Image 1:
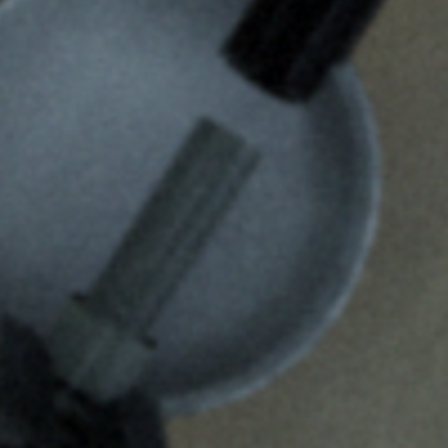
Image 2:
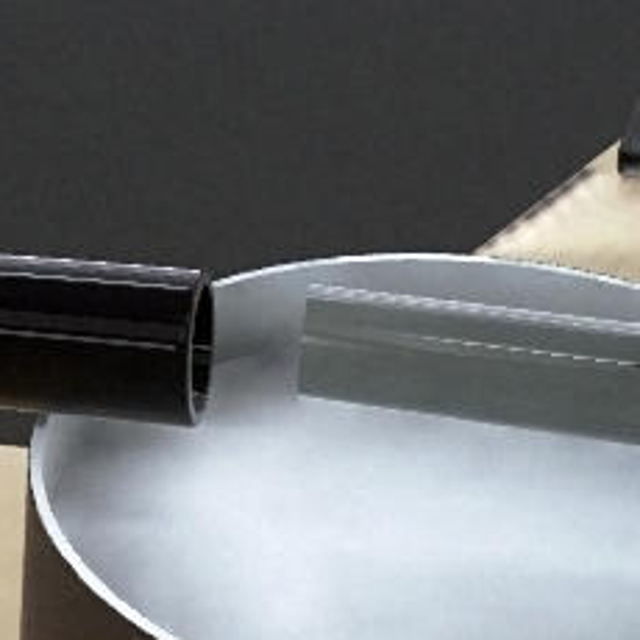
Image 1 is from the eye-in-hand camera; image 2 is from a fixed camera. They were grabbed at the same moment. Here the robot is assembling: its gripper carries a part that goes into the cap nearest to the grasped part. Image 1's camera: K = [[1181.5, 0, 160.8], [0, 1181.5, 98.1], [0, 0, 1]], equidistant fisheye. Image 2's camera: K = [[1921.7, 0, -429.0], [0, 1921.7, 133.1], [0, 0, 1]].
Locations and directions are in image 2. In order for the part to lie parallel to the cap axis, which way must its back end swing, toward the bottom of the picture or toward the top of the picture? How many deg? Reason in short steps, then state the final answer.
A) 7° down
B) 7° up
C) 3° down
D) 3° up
Leading end at [304, 339]
10 mm back along its center line: [445, 358]
If it were straight, that would be at [445, 351]
The difference has a component of 6.7 px toward the bottom of the picture
At about 13.28 px/mm, that's 6.7 / 13.28 = 0.5 mm
Its back end leans asin(0.5 / 10) = 3° that way, so its leading end points toward the top of the picture
So: D
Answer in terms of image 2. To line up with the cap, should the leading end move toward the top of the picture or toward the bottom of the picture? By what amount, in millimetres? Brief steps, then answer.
Leading end at [304, 339], cap at [202, 348]
Gap along the axis ≈ 7.7 mm
Pushed straight in, it lands at [201, 329]
Its miss has a component of 18.6 px toward the top of the picture
Scale that way ≈ 12.58 px/mm
Offset = 18.6 / 12.58 = 1.5 mm
So: 1.5 mm down
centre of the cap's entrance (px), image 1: [261, 80]
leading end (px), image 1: [232, 134]
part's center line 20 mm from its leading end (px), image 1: [143, 273]
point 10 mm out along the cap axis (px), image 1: [218, 149]
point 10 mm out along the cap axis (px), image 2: [335, 361]
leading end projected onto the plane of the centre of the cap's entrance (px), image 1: [266, 81]
